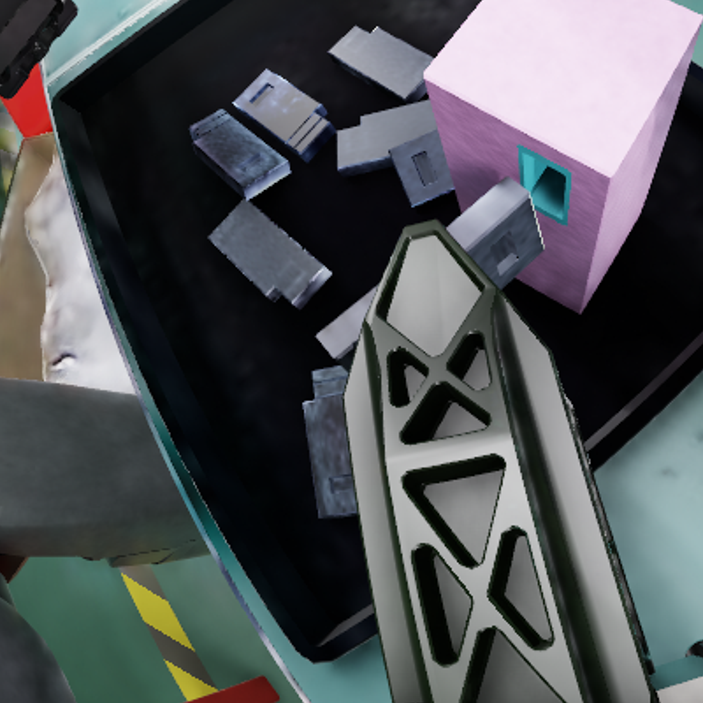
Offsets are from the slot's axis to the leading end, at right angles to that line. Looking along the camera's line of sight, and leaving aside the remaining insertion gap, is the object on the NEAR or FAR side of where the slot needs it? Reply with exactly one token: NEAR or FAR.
FAR

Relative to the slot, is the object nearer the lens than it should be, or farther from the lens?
Farther

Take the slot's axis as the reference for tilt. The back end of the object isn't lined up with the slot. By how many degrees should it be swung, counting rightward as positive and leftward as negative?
+14°

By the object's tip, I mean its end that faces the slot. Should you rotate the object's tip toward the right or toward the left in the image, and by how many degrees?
Toward the left, 14°
